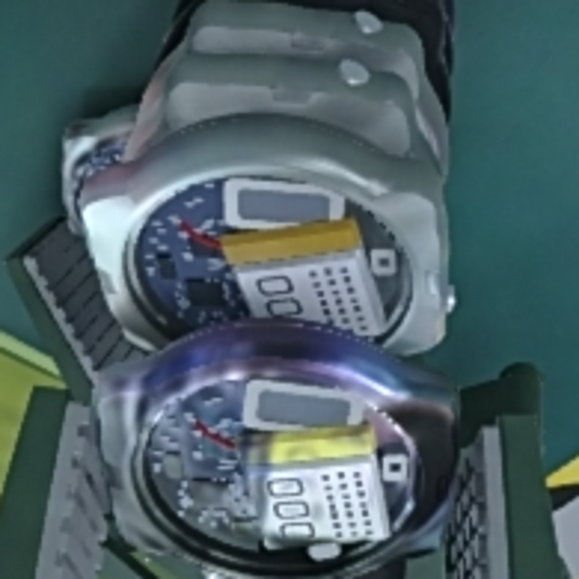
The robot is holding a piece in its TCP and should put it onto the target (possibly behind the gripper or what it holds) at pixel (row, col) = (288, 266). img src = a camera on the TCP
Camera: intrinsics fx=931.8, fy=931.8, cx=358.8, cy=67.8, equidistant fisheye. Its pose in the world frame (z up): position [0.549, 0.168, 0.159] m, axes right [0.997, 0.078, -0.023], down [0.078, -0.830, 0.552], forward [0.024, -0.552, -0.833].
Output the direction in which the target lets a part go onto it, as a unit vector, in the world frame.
[0.00, 0.00, -1.00]
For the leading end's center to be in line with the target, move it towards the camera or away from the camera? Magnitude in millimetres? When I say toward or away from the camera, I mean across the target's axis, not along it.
19 mm towards
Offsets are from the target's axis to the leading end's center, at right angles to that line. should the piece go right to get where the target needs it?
no
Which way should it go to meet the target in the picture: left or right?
Left
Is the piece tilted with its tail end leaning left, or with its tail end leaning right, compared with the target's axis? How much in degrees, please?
1° right
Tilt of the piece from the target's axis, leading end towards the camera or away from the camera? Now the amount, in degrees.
14° away
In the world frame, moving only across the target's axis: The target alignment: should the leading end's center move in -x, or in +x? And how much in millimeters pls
3 mm -x
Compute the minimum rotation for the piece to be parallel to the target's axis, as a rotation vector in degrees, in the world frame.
[14, -1, 0]
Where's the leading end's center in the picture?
[280, 439]
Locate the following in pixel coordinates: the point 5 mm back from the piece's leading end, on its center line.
[278, 464]
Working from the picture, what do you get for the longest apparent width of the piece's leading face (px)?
315
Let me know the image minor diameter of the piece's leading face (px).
226
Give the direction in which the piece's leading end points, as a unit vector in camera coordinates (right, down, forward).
[-0.02, -0.34, 0.94]
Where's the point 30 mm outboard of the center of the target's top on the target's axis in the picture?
[241, 489]
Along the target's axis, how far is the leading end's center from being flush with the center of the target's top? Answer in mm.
10 mm
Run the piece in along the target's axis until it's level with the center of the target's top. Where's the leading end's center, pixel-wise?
[285, 381]
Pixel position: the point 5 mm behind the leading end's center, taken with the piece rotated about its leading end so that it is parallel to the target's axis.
[277, 469]
